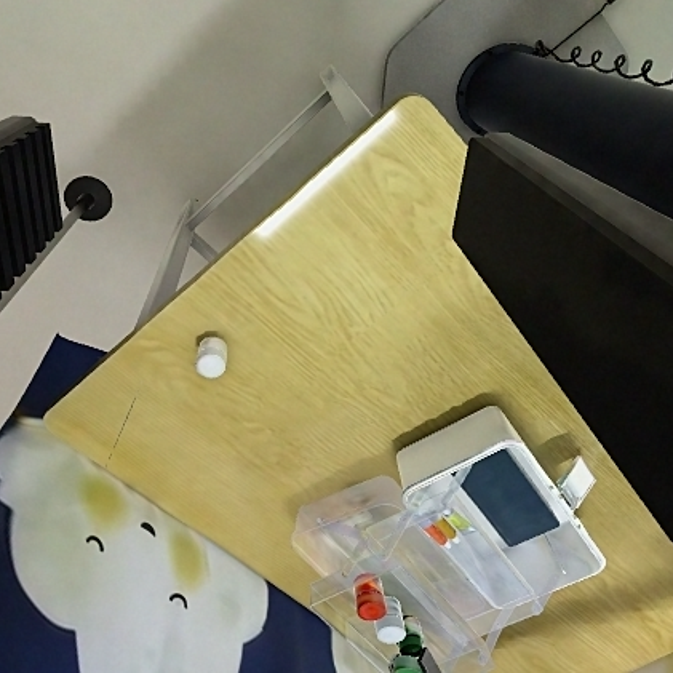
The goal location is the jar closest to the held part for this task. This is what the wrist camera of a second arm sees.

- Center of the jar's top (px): (411, 651)
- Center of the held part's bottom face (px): (408, 662)
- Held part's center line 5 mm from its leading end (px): (409, 667)
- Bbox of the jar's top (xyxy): [399, 643, 423, 658]
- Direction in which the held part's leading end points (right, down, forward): [0.17, -0.49, 0.85]
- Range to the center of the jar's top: 83.0 cm
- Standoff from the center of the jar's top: 13.7 mm
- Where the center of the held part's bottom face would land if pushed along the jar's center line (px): (406, 649)
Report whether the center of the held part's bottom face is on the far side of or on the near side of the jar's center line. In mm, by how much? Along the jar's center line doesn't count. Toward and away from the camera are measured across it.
Can't tell exactly from this view: somewhere between 14.0 mm to the near side and 0.0 mm. I'd look again from closer, or from another side.
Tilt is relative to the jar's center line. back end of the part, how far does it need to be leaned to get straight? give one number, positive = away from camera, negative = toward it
-5°
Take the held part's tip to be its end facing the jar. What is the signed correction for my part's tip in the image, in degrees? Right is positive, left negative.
-11°
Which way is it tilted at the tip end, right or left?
right
